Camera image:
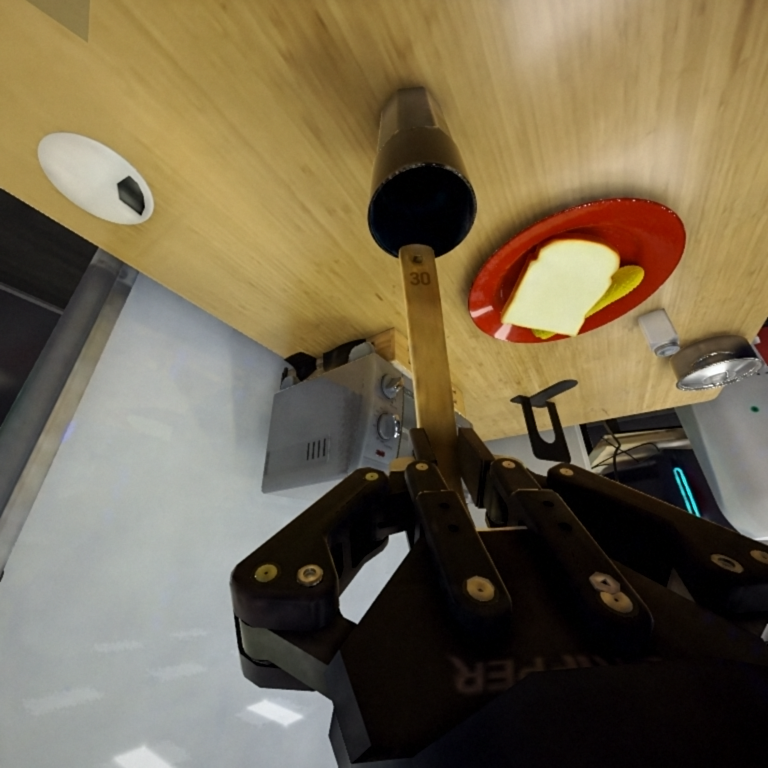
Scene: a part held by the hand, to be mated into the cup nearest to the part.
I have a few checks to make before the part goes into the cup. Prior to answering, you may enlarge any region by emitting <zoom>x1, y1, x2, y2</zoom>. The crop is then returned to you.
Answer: <zoom>280, 70, 560, 350</zoom>
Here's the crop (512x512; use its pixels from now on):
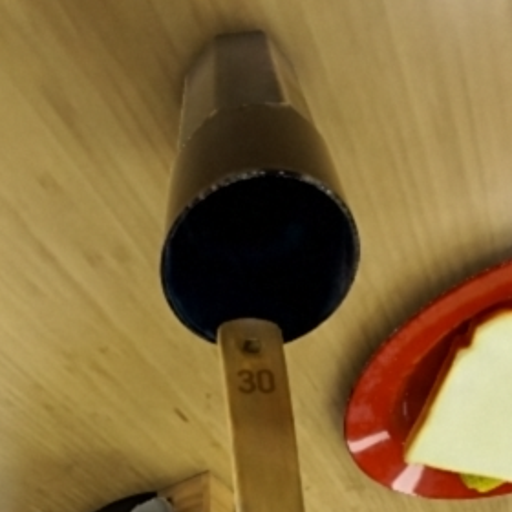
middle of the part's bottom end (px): (246, 325)
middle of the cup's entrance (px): (258, 273)
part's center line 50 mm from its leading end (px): (258, 425)
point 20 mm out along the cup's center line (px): (262, 308)
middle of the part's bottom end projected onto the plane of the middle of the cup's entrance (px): (243, 296)
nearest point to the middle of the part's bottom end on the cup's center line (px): (262, 302)
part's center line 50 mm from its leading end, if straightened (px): (255, 425)
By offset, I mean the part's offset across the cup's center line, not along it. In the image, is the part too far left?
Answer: Yes
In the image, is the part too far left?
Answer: Yes
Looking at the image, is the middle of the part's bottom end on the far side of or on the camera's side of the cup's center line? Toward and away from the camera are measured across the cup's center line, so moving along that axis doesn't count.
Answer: far side
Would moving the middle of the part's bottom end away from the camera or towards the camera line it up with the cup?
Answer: towards
